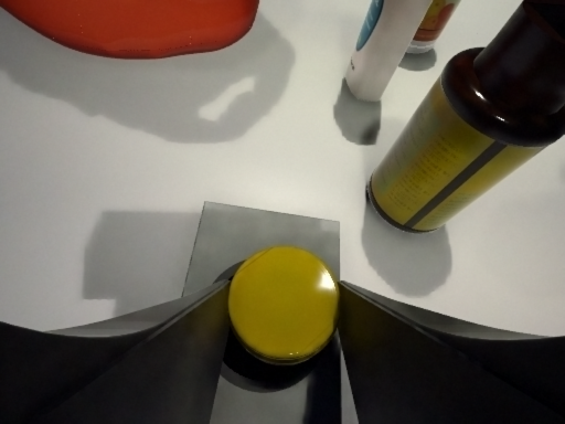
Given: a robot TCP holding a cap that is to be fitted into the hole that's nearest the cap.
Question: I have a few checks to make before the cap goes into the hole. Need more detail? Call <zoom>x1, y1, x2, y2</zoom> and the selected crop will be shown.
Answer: <zoom>170, 154, 440, 424</zoom>
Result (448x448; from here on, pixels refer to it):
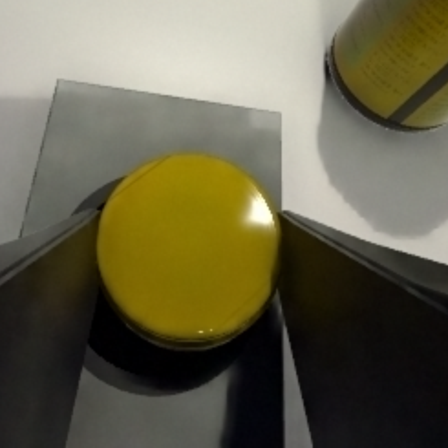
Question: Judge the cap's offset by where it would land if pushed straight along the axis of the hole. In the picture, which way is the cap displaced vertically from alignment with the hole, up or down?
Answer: Up
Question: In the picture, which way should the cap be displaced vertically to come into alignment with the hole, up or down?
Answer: Down
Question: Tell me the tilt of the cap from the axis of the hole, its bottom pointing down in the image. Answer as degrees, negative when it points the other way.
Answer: 2.4
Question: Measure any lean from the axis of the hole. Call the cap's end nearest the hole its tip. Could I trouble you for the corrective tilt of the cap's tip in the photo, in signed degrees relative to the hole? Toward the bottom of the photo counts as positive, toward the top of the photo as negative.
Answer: -2.4°
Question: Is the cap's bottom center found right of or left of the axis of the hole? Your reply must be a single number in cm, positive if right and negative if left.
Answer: 0.61
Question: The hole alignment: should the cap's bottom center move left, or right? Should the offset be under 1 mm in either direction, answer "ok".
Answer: Left
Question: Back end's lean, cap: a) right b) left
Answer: b
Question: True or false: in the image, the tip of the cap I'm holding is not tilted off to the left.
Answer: True
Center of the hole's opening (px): (159, 272)
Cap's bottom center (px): (187, 256)
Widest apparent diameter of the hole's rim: 192 px
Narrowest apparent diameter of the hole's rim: 183 px
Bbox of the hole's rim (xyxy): [65, 185, 248, 376]
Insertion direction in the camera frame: [-0.16, 0.49, 0.86]
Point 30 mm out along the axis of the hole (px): (177, 240)
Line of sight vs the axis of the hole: 12.5°
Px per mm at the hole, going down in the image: 4.5
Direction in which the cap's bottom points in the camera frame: [-0.03, 0.53, 0.85]
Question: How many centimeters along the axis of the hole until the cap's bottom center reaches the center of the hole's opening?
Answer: Can't tell exactly from nearly end-on: probably 0.00 to 1.00 cm. A look from the side would help.
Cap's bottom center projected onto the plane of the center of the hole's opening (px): (185, 260)
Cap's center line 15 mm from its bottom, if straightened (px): (199, 240)
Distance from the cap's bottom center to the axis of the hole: 0.68 cm
